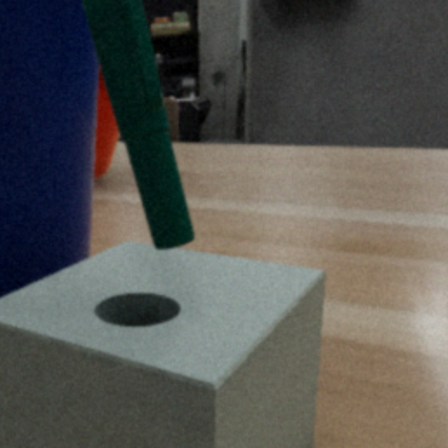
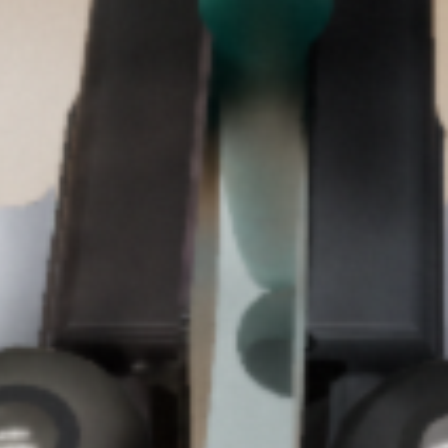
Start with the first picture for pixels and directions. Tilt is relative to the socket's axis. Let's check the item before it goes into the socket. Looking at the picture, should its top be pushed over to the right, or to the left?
Right

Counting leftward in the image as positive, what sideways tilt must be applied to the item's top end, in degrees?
-14°

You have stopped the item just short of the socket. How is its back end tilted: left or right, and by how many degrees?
Left, 14°

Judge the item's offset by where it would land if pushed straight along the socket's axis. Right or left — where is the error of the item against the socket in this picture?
Right

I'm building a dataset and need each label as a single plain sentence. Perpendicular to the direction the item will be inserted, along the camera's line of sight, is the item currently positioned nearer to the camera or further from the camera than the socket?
It is positioned further from the camera.

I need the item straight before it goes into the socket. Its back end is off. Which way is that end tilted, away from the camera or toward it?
Away from the camera.

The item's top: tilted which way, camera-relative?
Away from the camera.
